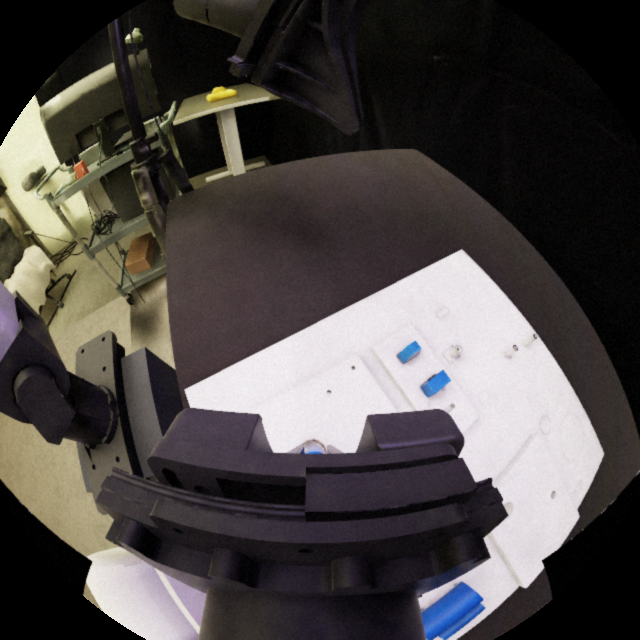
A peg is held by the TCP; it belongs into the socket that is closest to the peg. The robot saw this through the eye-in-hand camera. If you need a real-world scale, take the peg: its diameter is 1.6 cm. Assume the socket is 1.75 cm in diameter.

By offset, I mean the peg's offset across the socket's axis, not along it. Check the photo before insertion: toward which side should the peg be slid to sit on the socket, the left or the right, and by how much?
The left, 2.2 mm

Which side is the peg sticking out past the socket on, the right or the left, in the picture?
right

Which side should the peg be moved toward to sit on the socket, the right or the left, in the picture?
left

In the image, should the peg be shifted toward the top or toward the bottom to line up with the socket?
Toward the top

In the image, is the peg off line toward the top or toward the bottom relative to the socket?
Toward the bottom
